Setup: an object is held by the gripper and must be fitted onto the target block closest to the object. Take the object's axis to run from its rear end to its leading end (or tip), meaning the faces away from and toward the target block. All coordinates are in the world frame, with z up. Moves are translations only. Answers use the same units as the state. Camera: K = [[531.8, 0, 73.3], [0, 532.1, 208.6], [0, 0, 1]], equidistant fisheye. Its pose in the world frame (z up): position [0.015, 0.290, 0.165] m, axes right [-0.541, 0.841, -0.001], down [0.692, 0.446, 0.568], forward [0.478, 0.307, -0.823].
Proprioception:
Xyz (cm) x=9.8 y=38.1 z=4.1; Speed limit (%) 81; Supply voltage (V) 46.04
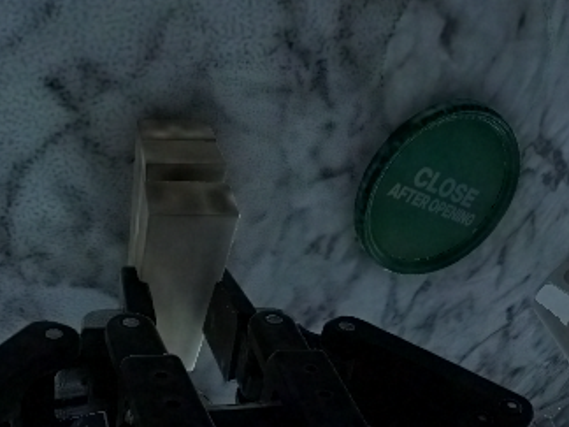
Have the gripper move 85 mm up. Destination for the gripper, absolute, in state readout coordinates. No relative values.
x=9.8 y=38.1 z=12.6

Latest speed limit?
81%
